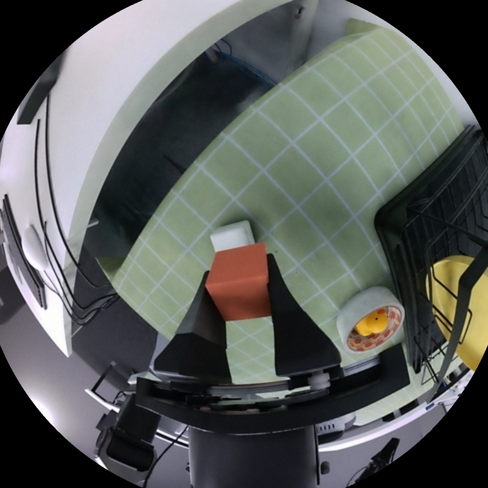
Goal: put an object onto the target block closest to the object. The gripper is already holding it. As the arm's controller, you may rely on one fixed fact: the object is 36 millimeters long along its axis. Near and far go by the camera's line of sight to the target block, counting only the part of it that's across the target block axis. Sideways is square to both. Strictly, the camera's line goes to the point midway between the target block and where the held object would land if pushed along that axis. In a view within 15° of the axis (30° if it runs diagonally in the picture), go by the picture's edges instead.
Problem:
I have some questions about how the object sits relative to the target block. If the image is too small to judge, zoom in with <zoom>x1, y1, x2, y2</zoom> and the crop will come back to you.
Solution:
<zoom>190, 210, 310, 330</zoom>
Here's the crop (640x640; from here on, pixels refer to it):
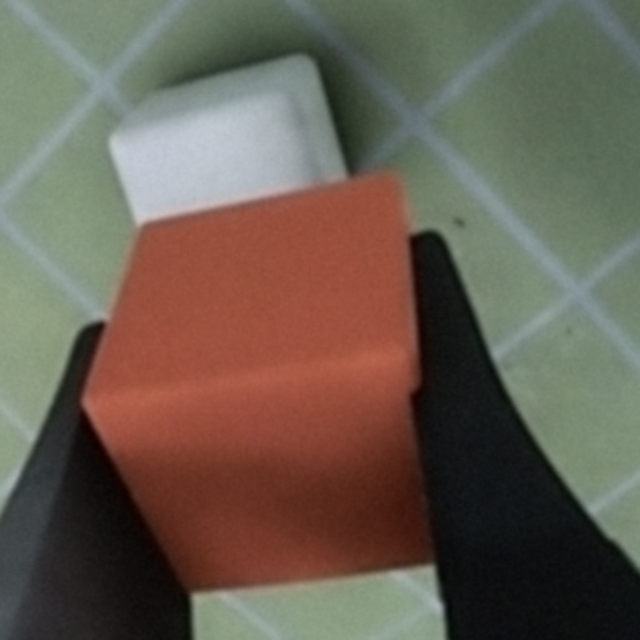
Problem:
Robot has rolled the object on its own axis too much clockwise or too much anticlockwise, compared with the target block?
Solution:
clockwise
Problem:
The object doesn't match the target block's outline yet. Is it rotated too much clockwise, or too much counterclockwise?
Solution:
It's rotated too much clockwise.
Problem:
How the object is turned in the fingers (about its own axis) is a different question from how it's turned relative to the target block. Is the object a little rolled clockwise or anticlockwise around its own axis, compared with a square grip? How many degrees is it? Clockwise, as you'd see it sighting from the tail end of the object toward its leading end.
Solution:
6° clockwise
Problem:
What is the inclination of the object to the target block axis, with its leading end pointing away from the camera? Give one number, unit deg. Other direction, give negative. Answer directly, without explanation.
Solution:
-7
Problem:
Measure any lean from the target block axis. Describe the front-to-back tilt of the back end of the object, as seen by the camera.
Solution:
Leaning away from the camera
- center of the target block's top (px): (223, 201)
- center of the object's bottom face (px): (300, 299)
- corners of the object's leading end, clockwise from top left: (138, 218), (399, 165), (447, 370), (217, 408)
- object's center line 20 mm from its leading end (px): (292, 397)
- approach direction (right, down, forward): [0.14, -0.34, 0.93]
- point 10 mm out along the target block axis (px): (210, 225)
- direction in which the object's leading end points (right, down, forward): [0.05, -0.50, 0.86]
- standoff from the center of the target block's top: 28.4 mm
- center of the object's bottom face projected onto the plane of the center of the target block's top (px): (321, 220)
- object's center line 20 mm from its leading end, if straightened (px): (278, 374)
